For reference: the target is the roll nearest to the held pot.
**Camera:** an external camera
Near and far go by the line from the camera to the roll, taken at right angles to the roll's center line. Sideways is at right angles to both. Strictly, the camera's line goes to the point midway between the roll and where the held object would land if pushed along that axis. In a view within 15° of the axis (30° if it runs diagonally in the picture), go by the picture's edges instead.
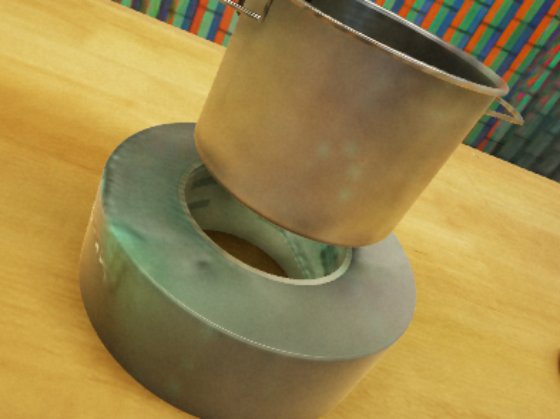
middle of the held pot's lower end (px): (292,174)
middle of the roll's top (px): (267,212)
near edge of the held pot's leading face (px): (266,224)
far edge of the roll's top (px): (301,152)
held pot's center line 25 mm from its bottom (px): (321,124)
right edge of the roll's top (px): (418,294)
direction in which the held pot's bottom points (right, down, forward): [-0.38, 0.78, 0.50]
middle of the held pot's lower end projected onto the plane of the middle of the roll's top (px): (275,207)
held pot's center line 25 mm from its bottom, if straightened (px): (320,124)

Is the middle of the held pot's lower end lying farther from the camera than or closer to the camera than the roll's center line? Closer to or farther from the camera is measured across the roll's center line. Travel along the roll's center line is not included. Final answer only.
farther

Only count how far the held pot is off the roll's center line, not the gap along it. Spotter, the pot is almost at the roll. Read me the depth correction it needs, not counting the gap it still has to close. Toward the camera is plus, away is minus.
+7 mm

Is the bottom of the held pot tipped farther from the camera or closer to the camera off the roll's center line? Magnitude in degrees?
2 deg closer

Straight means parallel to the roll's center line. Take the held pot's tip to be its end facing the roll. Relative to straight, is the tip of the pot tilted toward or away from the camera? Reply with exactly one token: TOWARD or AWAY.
TOWARD

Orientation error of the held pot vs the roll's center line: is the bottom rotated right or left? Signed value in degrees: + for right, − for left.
-1
